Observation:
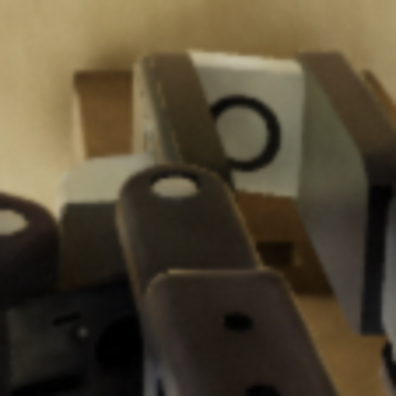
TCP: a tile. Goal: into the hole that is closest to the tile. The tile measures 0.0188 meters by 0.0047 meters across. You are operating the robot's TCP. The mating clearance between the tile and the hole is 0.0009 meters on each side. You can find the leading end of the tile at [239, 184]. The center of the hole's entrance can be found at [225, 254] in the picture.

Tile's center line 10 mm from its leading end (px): [242, 120]
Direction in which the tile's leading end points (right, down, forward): [0.01, 0.95, 0.30]
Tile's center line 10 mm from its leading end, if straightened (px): [243, 119]

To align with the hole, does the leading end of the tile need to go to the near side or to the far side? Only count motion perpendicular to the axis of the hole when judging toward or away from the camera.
Near side

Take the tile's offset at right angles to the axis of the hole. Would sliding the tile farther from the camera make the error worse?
Yes

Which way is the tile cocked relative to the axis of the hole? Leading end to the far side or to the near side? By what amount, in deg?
1 deg to the far side

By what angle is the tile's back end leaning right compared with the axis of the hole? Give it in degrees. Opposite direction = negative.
-1
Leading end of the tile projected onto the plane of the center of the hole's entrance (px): [235, 238]
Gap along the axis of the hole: 9 mm

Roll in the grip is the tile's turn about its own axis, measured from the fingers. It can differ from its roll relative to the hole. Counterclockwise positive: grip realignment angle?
+17°
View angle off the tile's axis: 62 deg

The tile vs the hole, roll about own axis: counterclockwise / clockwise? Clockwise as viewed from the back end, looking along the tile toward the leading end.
Clockwise
